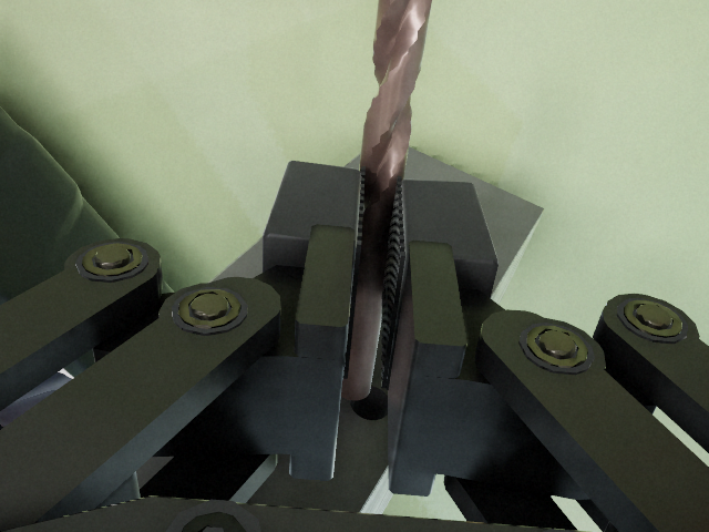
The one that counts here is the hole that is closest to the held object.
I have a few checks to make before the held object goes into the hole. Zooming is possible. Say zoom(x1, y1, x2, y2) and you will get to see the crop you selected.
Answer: zoom(210, 220, 450, 460)
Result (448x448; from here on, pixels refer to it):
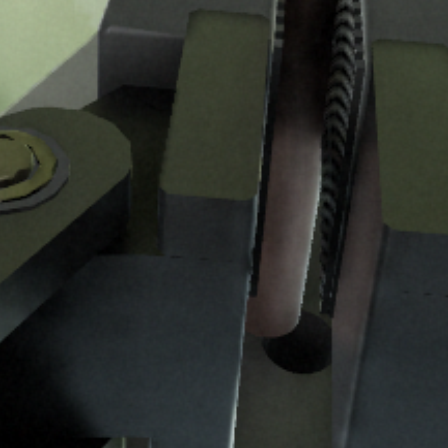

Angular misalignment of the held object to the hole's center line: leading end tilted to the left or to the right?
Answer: Right

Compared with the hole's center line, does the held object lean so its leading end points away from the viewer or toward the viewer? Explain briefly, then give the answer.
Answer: Leading end at [265, 312]
20 mm back along its center line: [294, 102]
If it were straight, that would be at [317, 133]
The difference has a component of 26.4 px away from the viewer
At about 10.31 px/mm, that's 26.4 / 10.31 = 2.6 mm
Its back end leans asin(2.6 / 20) = 7° that way, so its leading end points toward the viewer
So: Toward

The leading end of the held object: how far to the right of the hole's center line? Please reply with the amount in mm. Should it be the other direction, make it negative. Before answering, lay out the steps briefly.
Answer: Leading end at [265, 312], hole at [299, 340]
Gap along the axis ≈ 1.8 mm
Pushed straight in, it lands at [261, 326]
Its miss has a component of 39.9 px to the left
Scale that way ≈ 12.9 px/mm
Offset = 39.9 / 12.9 = 3.1 mm
So: -3.1

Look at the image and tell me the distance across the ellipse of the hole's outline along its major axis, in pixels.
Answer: 79 px

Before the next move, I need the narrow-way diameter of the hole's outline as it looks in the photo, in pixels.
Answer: 63 px

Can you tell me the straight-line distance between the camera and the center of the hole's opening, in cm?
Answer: 9.6 cm

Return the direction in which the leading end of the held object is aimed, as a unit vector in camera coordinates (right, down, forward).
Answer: [-0.10, 0.82, 0.56]
